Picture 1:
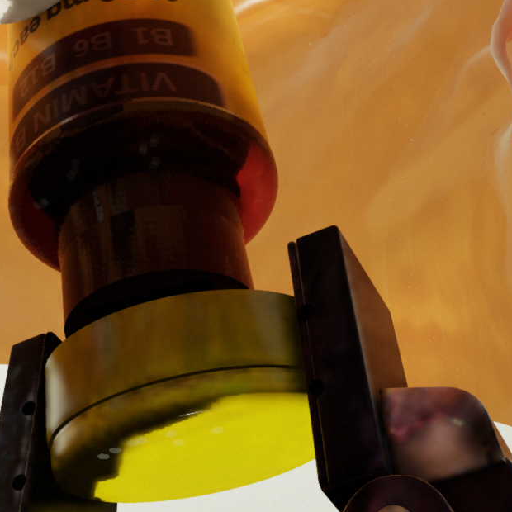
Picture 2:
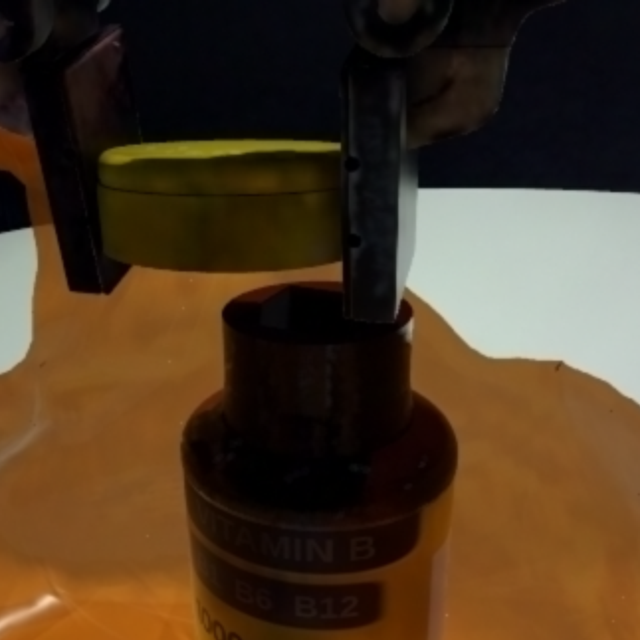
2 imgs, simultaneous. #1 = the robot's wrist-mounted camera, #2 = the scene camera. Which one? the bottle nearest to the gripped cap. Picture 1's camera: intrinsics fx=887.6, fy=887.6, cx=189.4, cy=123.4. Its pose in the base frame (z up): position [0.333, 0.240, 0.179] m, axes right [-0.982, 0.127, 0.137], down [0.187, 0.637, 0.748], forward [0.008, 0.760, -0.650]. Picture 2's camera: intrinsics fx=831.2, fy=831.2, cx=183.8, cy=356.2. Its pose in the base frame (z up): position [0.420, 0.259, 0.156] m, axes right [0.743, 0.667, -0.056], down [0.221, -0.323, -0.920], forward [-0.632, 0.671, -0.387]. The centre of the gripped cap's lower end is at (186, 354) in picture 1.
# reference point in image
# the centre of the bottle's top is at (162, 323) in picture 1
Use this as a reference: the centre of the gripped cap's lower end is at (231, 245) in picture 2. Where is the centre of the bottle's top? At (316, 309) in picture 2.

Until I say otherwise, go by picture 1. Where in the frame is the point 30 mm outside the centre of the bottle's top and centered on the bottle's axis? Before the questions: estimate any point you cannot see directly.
(186, 507)
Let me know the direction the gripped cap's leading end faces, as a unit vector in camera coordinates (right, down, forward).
[-0.17, -0.79, 0.58]
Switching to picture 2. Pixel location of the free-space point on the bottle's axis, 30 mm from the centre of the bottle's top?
(317, 131)
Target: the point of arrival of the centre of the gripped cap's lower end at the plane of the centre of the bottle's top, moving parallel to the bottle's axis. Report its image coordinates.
(234, 334)
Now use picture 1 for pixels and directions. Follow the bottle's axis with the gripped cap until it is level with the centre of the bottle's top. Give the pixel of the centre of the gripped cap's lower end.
(173, 265)
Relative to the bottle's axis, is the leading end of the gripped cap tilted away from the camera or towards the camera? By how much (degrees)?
Towards, 5°
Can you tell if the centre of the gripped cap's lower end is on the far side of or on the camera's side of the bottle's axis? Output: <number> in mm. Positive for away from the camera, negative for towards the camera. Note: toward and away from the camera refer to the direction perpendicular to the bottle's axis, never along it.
-17
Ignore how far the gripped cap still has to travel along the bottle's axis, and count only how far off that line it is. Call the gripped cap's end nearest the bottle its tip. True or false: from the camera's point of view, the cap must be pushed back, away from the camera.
True
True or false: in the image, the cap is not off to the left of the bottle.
True
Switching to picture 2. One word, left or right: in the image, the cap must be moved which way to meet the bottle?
right
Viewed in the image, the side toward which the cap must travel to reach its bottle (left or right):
Right
